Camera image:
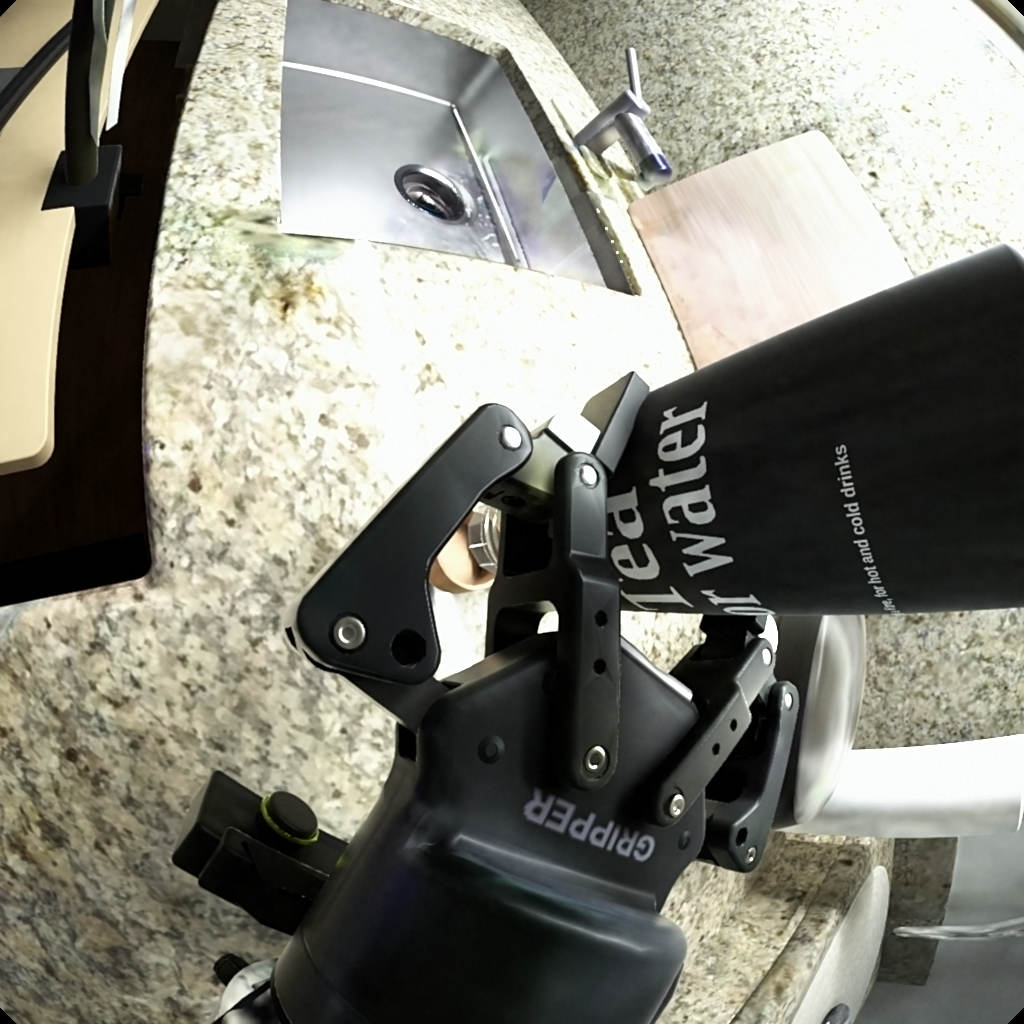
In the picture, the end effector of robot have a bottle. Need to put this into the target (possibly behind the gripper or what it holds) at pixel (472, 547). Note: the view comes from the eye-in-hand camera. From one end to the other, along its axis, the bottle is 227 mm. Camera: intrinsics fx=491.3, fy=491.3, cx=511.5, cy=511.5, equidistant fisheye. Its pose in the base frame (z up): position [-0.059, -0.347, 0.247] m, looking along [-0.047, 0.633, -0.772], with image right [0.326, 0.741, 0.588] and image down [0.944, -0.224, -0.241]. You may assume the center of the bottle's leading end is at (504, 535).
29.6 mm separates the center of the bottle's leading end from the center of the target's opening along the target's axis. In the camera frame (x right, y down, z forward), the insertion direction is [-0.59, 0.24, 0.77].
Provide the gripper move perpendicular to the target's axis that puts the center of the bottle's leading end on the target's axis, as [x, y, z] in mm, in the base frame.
[0.2, -0.7, 0.0]

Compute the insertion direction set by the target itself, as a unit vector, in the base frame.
[0.00, 0.00, -1.00]

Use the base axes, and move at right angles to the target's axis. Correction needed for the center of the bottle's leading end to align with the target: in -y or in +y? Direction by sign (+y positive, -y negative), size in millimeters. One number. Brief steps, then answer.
Move down in the image ≈ 0.2 mm, along [1.00, 0.01, 0.00]
Move away from the camera ≈ -0.7 mm, along [-0.01, 1.00, 0.00]
y: 0.2 × 0.01 + -0.7 × 1.0 = -0.7 mm
=> -0.7

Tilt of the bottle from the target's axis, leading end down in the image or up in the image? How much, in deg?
up, 4°

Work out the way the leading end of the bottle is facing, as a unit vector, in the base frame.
[-0.07, 0.18, -0.98]

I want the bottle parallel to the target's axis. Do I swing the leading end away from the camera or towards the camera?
towards
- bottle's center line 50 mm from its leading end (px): (560, 525)
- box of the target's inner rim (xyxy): [438, 510, 504, 585]
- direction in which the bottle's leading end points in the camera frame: [-0.47, 0.13, 0.87]
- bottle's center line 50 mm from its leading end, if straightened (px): (573, 511)
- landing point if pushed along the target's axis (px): (473, 546)
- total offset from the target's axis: 0.7 mm
